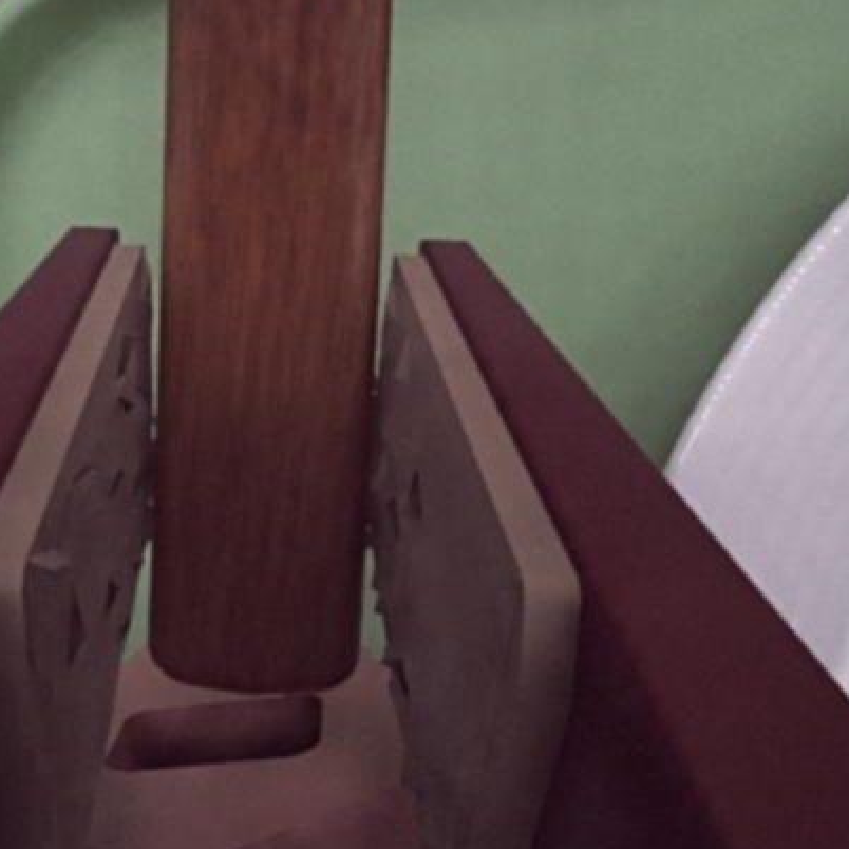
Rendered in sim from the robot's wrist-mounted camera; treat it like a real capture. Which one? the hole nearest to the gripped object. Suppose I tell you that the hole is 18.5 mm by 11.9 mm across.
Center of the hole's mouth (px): (216, 731)
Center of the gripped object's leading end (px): (254, 675)
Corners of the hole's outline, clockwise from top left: (129, 711), (324, 691), (320, 754), (95, 775)
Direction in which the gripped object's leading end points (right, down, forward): [-0.03, 0.97, 0.25]
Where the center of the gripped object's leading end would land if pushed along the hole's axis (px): (265, 746)
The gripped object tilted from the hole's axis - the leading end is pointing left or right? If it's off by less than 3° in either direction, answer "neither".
Left
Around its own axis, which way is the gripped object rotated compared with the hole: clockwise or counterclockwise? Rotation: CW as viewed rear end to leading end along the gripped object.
Counterclockwise
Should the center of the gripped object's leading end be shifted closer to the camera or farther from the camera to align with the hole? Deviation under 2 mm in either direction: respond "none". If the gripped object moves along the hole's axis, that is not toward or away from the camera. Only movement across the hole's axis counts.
Farther
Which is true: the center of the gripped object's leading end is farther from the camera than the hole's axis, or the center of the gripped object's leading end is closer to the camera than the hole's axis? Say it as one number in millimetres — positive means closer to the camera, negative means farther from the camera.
+4.5
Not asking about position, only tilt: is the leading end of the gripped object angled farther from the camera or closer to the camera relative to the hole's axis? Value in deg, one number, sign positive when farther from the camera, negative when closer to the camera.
+8.1
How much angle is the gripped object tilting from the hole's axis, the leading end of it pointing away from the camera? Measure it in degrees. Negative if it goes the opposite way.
+8.1
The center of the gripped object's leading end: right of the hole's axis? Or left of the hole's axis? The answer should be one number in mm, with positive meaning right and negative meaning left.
+3.9
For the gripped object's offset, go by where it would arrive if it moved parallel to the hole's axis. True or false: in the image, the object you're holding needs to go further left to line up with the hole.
True
